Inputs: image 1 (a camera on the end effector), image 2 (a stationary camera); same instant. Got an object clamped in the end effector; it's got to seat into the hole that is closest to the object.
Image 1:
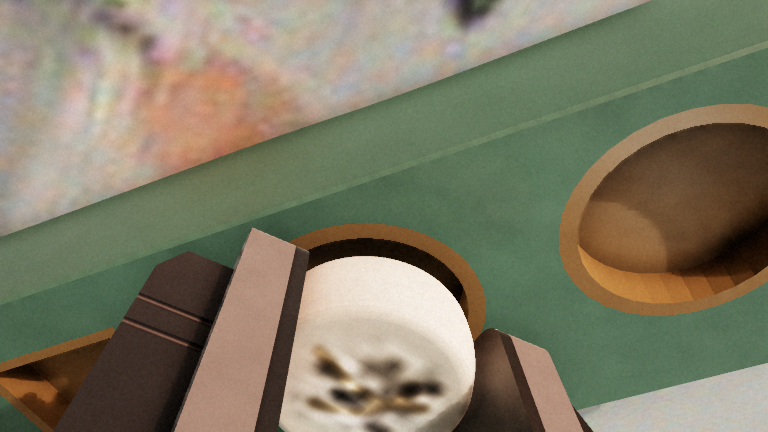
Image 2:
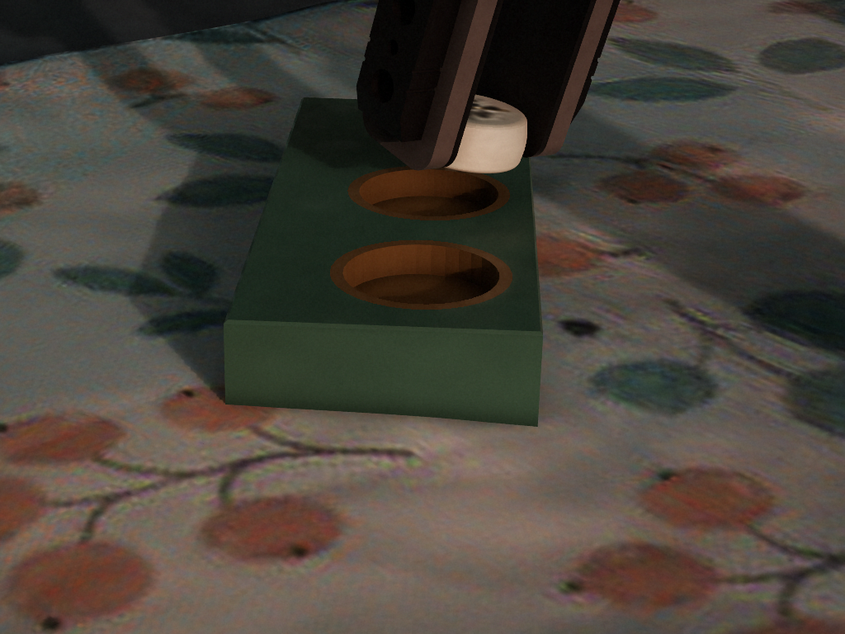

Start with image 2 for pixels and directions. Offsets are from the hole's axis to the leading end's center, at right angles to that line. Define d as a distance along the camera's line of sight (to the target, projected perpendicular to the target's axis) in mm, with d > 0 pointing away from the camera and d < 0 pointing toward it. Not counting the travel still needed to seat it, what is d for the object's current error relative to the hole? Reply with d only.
-3.3
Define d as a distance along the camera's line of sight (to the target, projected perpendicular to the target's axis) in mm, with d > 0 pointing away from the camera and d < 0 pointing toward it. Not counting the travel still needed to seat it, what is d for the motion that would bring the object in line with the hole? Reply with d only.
3.3
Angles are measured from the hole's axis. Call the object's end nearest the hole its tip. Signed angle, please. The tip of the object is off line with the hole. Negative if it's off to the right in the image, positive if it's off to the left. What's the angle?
8°
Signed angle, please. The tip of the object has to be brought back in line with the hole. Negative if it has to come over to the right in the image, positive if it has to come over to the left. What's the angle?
-8°
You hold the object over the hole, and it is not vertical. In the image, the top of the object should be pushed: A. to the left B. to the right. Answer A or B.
A
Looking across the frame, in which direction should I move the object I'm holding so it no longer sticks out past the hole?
To the left.
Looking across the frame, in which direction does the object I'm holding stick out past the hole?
To the right.
